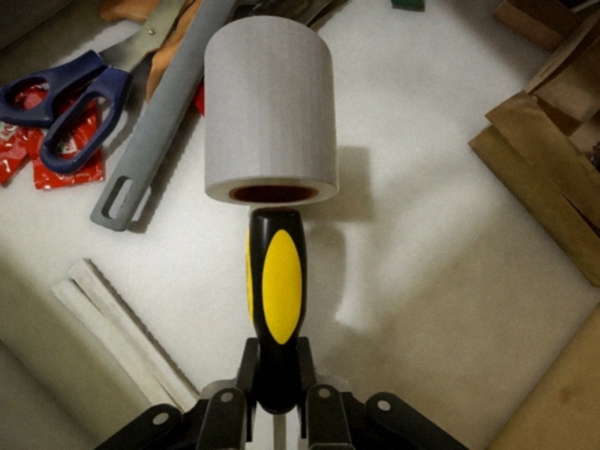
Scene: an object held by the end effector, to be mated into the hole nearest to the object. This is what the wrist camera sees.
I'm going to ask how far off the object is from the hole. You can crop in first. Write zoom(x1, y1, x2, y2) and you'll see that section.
zoom(70, 80, 440, 450)
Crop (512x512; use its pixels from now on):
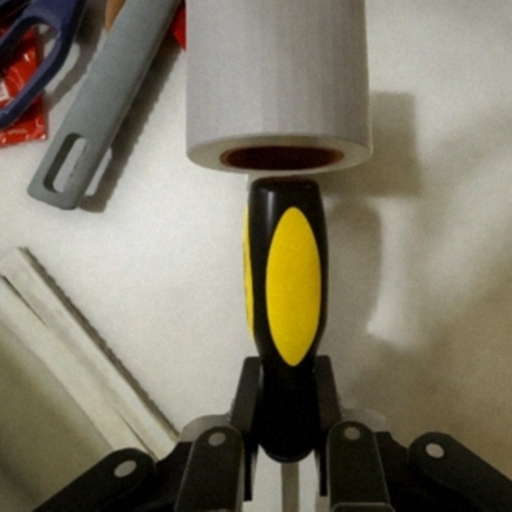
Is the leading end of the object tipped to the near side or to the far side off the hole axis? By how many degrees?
15.3° to the near side
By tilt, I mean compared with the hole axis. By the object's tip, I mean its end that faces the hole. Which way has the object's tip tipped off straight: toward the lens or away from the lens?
Toward the lens, by 15.3°.
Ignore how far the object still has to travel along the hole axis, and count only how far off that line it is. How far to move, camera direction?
8 mm toward the camera.
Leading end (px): [284, 176]
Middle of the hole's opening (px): [281, 160]
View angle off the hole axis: 77.8°
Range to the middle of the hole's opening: 10.5 cm
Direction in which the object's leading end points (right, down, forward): [0.00, -0.99, -0.17]
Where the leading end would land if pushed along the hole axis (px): [284, 165]
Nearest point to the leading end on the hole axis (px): [282, 171]
